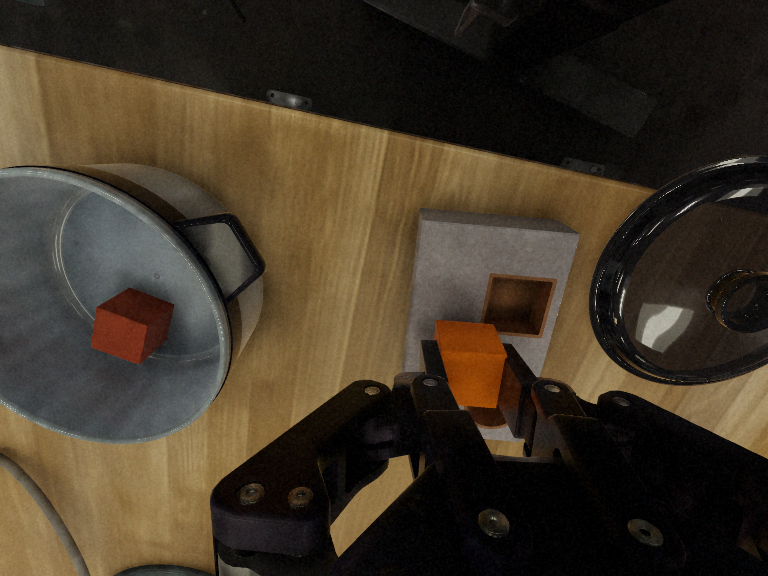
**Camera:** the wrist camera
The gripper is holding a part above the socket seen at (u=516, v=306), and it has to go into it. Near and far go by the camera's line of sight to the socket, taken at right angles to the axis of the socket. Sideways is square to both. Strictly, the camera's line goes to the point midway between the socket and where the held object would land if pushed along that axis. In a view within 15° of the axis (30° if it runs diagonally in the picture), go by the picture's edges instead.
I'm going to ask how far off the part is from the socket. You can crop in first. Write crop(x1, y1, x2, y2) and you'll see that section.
crop(280, 140, 580, 440)
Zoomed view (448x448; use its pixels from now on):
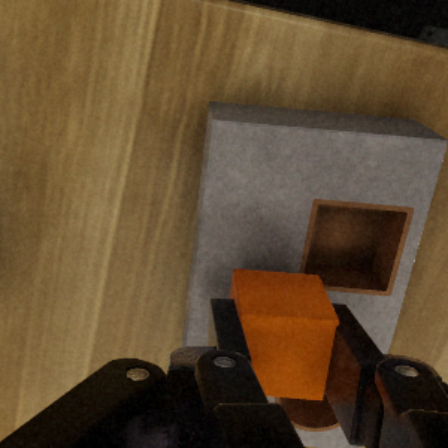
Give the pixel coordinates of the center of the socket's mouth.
[353, 249]
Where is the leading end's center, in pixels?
[270, 308]
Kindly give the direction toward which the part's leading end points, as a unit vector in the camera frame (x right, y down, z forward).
[0.05, -0.38, 0.92]
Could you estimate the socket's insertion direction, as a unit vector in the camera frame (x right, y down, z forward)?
[0.04, -0.39, 0.92]
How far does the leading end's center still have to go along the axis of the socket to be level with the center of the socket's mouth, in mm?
10 mm
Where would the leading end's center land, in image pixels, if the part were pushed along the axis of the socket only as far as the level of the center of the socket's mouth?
[266, 292]
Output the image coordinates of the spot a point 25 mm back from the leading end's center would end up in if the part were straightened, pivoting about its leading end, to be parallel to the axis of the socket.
[282, 357]
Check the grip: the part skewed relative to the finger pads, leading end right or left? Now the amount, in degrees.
Right, 0.6 deg
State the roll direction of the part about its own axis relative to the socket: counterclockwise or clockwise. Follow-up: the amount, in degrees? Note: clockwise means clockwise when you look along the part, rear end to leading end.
Counterclockwise, 1.0 deg
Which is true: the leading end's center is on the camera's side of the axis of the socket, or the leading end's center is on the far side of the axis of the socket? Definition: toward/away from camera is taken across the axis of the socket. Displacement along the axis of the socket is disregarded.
Far side
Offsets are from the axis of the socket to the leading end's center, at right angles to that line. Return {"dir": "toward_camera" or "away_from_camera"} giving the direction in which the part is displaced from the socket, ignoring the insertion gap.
{"dir": "away_from_camera"}
